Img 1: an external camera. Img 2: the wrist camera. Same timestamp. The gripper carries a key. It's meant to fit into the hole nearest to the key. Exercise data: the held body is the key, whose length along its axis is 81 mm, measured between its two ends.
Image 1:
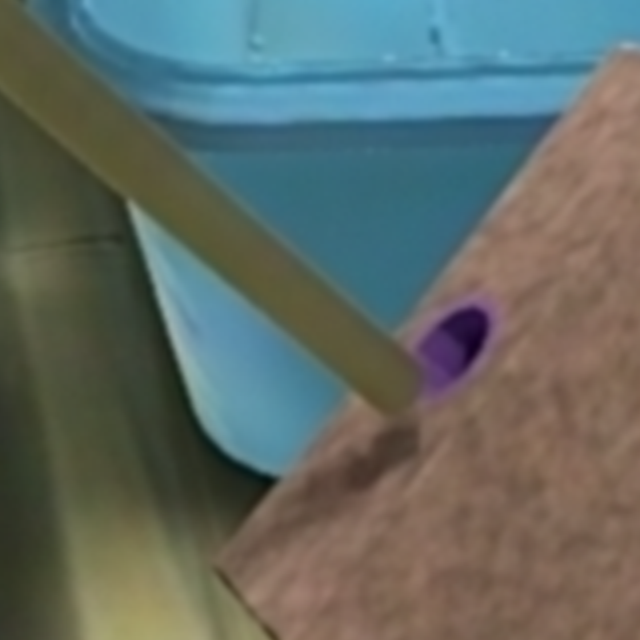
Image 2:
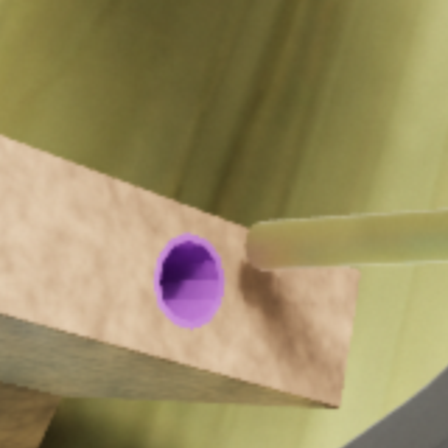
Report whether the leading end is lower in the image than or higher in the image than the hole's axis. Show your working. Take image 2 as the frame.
Leading end at (261, 246), hole at (190, 281)
Gap along the axis ≈ 3.6 mm
Pushed straight in, it lands at (233, 246)
Its miss has a component of 33.3 px up in the image
Scale that way ≈ 11.01 px/mm
Offset = 33.3 / 11.01 = 3.0 mm
Answer: Higher
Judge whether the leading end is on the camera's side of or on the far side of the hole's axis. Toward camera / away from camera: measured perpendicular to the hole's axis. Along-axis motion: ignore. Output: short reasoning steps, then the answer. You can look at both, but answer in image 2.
Image 2: leading end at (261, 246), hole at (190, 281)
Image 1: leading end at (402, 389), hole at (449, 348)
Let g be the gap along the axis, d the offset away from image 2's camera, and s the offset downward in image 2
s ≈ -3.0 mm
In image 2 it looks 6.5 mm out along the axis: 0.69 g + 0.72 d + 0.01 s = 6.5
In image 1 it looks 0.6 mm out along the axis: 0.85 g - 0.19 d + 0.49 s = 0.6
Solving: g = 3.7 mm, d = 5.5 mm
Answer: Far side
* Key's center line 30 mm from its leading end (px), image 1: (64, 101)
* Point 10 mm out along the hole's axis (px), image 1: (353, 265)
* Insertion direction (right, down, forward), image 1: [0.70, 0.64, 0.32]
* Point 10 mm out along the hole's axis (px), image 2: (271, 280)
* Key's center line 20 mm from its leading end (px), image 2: (434, 237)
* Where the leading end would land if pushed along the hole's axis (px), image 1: (438, 418)
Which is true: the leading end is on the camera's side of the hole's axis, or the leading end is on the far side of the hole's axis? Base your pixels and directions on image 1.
Camera's side
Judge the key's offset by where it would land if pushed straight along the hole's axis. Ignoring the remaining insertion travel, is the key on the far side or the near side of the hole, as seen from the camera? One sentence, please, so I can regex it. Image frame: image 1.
It is on the near side.
